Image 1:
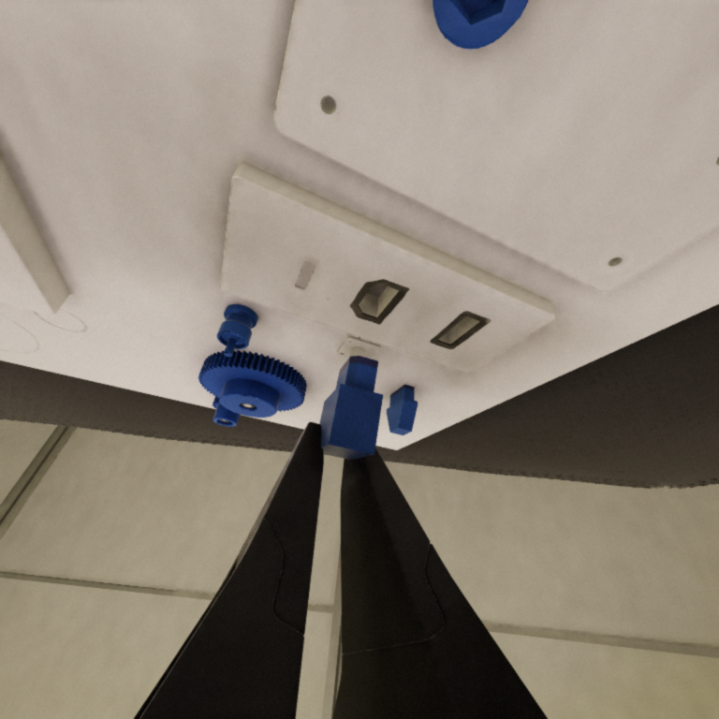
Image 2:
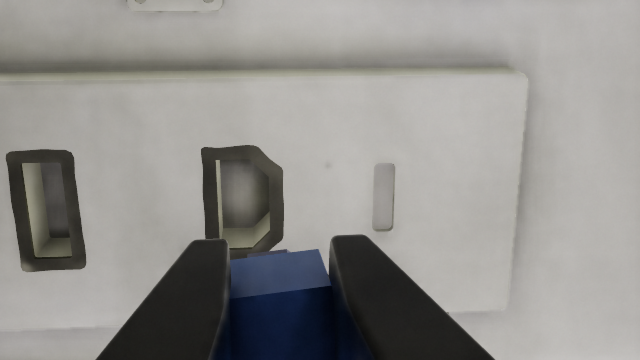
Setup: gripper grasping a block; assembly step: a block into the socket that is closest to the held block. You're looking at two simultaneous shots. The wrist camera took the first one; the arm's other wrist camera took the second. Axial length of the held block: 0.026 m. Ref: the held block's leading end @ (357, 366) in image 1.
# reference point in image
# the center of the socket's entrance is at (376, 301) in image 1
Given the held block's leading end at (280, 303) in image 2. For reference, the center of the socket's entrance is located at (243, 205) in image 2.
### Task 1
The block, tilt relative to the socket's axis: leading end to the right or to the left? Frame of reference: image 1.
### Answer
right
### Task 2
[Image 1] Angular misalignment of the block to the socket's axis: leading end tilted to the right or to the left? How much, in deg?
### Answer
right, 4°
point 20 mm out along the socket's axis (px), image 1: (372, 346)
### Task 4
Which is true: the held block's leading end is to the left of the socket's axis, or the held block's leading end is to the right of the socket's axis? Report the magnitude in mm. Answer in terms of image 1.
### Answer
left, 4 mm
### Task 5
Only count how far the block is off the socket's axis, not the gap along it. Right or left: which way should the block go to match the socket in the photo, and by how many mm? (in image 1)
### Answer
Right, 4 mm
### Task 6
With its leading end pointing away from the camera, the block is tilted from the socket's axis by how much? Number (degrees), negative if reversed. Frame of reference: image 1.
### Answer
-8
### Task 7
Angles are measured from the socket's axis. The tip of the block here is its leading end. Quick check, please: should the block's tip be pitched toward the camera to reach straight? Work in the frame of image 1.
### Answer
No
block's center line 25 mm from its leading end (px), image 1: (341, 449)
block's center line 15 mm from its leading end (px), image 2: (284, 343)
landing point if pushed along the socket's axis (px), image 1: (365, 288)
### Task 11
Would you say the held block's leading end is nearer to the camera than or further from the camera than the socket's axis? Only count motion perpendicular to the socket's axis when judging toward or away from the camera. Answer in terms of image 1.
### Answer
nearer
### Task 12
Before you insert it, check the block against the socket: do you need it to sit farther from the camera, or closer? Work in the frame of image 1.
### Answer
Farther
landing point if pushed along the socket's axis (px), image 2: (276, 225)
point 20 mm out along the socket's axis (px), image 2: (239, 246)
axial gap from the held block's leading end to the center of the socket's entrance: 32 mm
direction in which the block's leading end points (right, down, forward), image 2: [-0.09, -0.16, 0.98]
